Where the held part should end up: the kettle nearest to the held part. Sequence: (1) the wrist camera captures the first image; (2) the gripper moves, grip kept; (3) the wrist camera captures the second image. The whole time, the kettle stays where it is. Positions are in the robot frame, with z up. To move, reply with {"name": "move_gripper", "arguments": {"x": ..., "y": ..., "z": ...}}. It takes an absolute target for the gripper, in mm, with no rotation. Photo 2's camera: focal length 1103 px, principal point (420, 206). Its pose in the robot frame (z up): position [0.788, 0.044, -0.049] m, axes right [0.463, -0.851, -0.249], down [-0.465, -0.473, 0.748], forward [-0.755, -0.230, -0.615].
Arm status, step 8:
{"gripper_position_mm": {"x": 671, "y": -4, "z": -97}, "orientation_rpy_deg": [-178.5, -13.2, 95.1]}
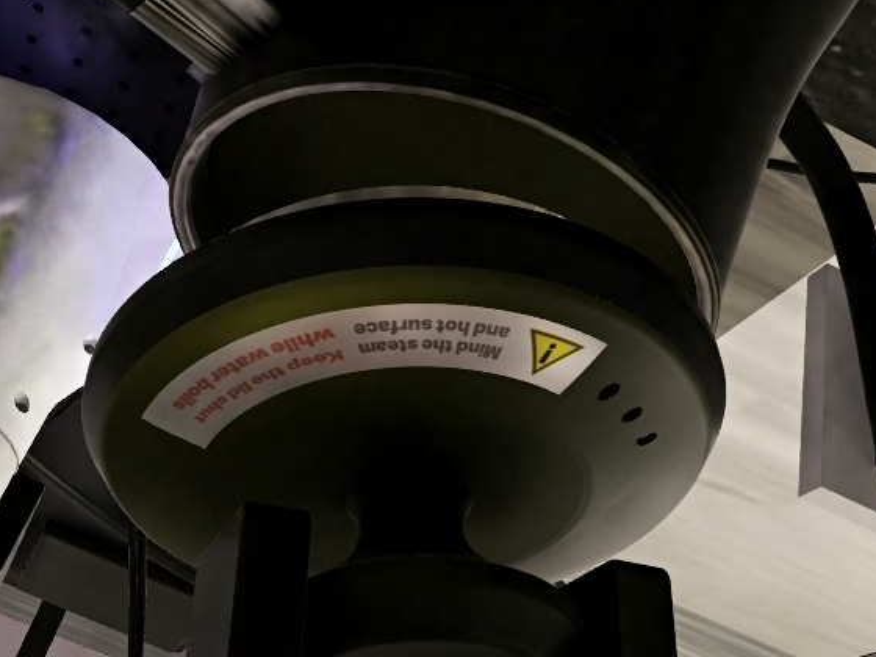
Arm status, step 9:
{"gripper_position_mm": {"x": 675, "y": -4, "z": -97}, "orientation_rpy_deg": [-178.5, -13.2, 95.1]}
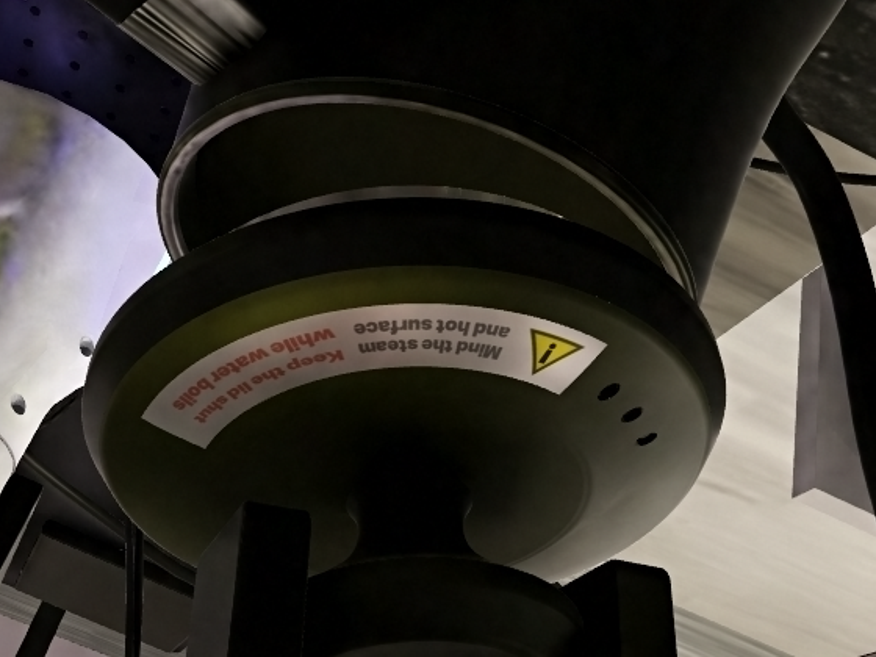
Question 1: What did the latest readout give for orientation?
[-178.5, -13.2, 95.1]
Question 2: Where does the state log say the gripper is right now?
{"x": 675, "y": -4, "z": -97}
